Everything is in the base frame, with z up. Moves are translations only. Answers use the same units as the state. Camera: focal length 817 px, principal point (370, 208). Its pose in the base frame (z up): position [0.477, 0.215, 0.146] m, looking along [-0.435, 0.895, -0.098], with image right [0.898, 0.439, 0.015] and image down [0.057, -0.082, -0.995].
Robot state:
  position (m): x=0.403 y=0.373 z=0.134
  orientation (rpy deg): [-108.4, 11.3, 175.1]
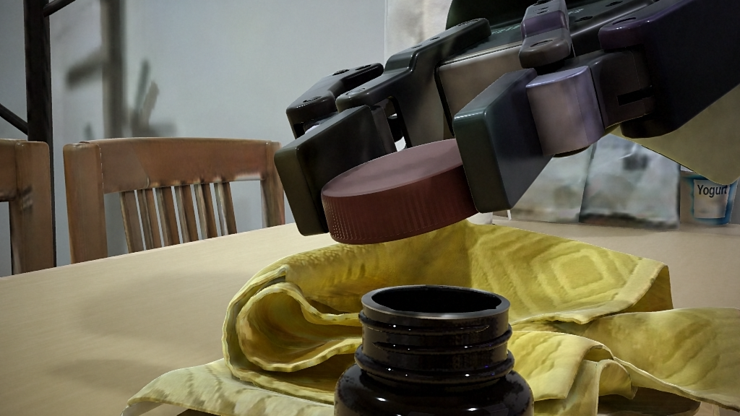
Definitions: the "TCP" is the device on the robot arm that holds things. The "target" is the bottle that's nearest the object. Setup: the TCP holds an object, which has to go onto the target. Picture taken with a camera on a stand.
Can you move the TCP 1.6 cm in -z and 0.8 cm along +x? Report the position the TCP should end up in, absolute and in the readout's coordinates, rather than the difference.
x=0.411 y=0.373 z=0.118

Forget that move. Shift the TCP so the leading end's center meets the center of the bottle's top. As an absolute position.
x=0.405 y=0.379 z=0.112
